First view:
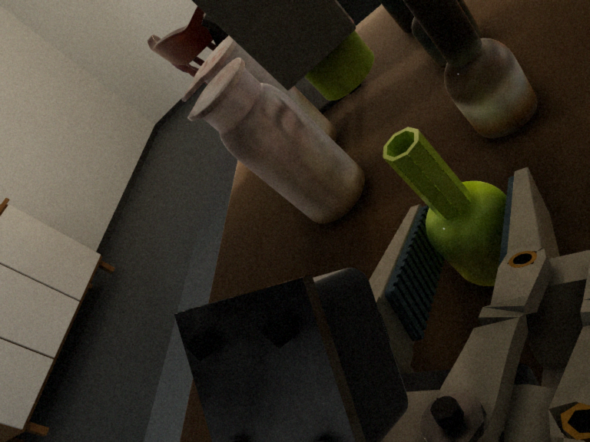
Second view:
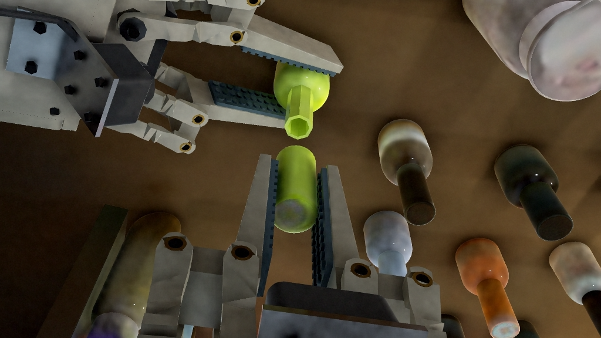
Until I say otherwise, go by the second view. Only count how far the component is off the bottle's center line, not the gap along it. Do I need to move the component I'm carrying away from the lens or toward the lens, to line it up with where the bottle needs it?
I need to move it toward the lens.
